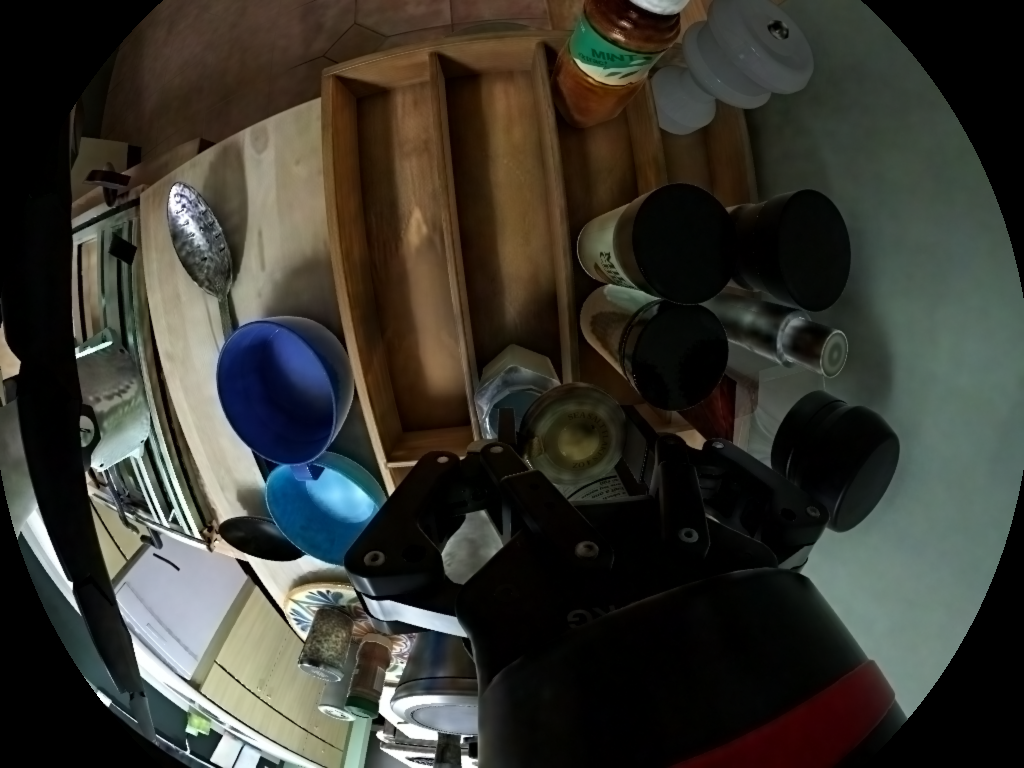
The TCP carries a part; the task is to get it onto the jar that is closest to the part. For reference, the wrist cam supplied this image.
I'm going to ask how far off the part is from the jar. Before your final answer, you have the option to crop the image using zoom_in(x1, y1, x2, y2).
zoom_in(430, 330, 680, 580)
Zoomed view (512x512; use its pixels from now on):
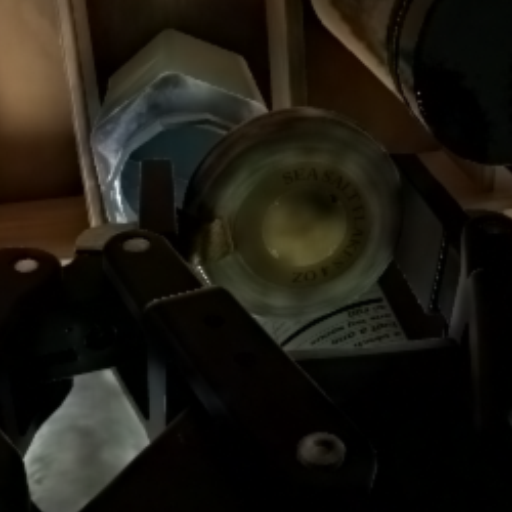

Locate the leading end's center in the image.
[293, 214]

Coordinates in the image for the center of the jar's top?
[193, 201]

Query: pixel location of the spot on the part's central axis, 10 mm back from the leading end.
[302, 233]

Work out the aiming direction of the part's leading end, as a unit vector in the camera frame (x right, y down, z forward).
[-0.04, -0.27, 0.96]

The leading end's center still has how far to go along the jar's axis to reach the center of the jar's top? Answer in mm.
20.2 mm

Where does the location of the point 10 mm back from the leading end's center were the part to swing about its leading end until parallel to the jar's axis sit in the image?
[302, 236]

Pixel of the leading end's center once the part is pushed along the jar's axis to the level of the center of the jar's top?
[277, 177]

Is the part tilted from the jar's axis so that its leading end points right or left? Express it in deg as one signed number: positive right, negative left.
-1

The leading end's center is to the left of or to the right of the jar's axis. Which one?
right

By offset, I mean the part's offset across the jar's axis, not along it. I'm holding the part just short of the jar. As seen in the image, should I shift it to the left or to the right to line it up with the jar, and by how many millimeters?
To the left, 21.8 mm

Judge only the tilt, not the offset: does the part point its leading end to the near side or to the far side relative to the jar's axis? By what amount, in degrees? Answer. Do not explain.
far side, 3°

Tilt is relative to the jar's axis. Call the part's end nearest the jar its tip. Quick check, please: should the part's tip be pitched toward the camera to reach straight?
Yes
